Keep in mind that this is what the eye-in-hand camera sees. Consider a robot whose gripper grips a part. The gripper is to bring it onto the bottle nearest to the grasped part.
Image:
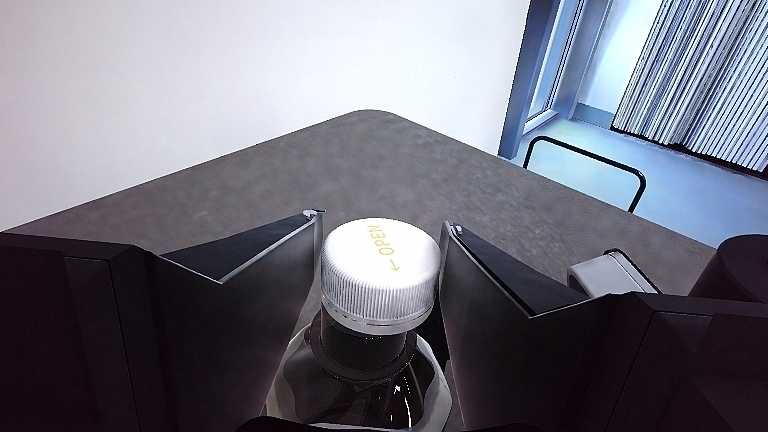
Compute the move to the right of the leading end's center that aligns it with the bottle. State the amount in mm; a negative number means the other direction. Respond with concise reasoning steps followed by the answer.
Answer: Leading end at (377, 293), bottle at (366, 301)
Gap along the axis ≈ 3.6 mm
Pushed straight on, it lands at (376, 302)
Its miss has a component of 10.0 px to the right
Scale that way ≈ 3.68 px/mm
Offset = 10.0 / 3.68 = 2.7 mm
So: -2.7
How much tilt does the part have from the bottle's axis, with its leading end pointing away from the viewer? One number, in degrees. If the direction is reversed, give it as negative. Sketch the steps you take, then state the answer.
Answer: If it were straight, the part would be seen about 43° from end-on
It's seen about 49° from end-on
Its tail end leans 49 - 43 = 6° away from the viewer, so its leading end points toward the viewer
So: -6
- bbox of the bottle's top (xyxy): [321, 269, 411, 338]
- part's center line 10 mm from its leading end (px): (380, 263)
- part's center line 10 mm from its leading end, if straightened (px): (381, 266)
